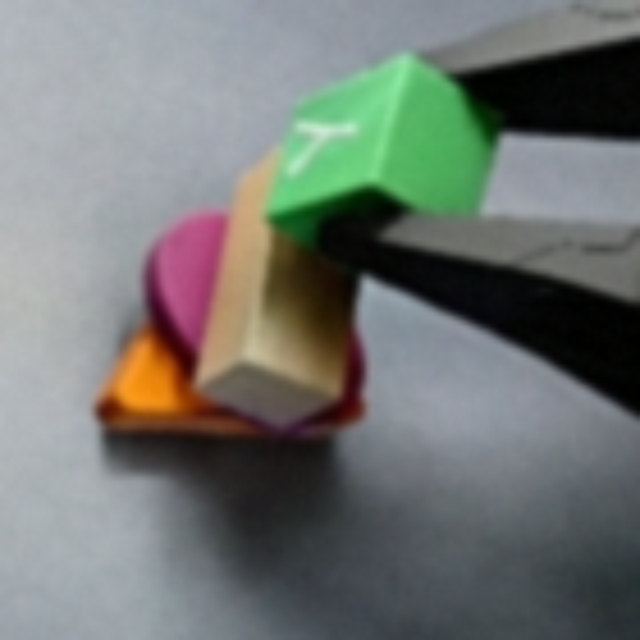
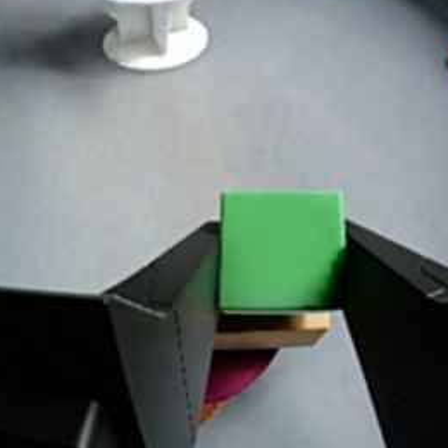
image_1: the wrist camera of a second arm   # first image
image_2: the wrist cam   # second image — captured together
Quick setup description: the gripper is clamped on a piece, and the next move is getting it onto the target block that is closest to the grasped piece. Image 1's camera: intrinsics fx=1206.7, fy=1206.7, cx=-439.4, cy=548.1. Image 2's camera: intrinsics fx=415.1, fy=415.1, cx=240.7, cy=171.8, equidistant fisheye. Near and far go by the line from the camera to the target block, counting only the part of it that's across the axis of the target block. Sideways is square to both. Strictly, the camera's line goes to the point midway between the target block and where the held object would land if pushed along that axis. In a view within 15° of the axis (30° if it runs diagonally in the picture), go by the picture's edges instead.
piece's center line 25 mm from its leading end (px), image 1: (436, 151)
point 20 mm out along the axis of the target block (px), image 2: (236, 269)

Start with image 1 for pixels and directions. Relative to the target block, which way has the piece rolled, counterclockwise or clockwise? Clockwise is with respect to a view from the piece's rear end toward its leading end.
clockwise
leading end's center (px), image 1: (324, 190)
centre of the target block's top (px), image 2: (232, 297)
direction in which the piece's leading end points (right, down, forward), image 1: [-0.28, 0.02, 0.96]
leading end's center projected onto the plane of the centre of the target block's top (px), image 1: (298, 209)
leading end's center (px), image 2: (275, 265)

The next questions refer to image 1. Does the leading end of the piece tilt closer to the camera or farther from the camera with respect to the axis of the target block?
closer

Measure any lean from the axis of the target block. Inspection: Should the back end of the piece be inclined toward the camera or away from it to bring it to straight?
The back end should be inclined 7° toward the camera.

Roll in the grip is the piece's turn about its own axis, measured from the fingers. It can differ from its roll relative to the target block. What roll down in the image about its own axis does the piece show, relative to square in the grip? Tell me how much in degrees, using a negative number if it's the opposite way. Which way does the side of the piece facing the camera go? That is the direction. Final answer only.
-2
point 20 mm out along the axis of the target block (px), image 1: (378, 223)
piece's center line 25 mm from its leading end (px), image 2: (282, 249)

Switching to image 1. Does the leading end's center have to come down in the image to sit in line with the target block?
yes
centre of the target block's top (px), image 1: (317, 264)
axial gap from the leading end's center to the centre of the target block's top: 9.0 mm
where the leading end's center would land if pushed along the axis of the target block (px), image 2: (271, 278)

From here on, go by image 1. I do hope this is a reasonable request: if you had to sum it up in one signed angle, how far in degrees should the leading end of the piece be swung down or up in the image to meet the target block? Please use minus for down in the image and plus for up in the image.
-17°

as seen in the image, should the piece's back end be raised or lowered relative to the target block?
it should be raised.
